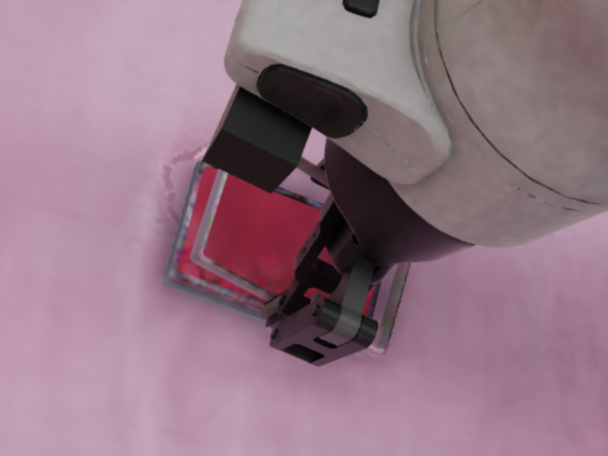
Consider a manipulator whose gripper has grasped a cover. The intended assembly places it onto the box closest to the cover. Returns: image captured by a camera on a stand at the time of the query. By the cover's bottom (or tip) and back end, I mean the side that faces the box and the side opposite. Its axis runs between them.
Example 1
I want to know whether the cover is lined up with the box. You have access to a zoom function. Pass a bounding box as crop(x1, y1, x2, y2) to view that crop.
crop(100, 0, 470, 370)
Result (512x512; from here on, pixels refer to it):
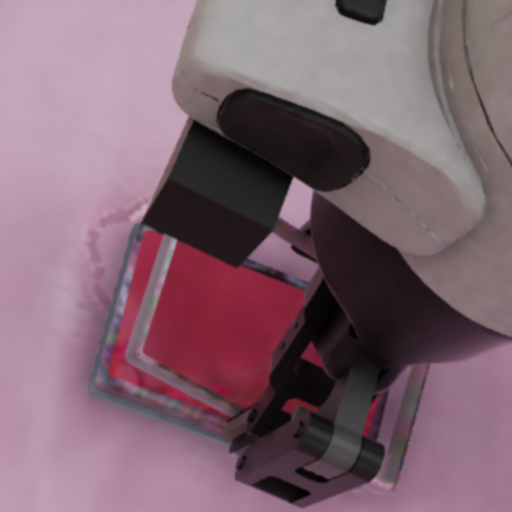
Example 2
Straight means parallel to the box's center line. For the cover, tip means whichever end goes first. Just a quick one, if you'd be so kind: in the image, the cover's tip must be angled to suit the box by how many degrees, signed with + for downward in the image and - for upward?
+5°
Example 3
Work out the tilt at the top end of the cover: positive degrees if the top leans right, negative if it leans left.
+15°
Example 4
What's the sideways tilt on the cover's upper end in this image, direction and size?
Right, 15°
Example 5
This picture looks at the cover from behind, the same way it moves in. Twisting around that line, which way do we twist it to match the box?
Counterclockwise.
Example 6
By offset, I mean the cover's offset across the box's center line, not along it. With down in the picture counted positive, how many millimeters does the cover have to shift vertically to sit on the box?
-2 mm
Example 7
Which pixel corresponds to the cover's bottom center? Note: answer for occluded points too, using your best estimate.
(285, 338)
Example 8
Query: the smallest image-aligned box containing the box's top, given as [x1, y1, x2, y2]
[81, 216, 407, 483]
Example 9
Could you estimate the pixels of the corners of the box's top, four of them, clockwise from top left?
(143, 216), (407, 319), (369, 483), (81, 381)
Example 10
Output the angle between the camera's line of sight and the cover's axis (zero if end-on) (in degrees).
34
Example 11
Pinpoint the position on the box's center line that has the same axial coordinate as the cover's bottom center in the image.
(269, 332)
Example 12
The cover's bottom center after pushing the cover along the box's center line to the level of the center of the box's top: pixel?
(269, 353)
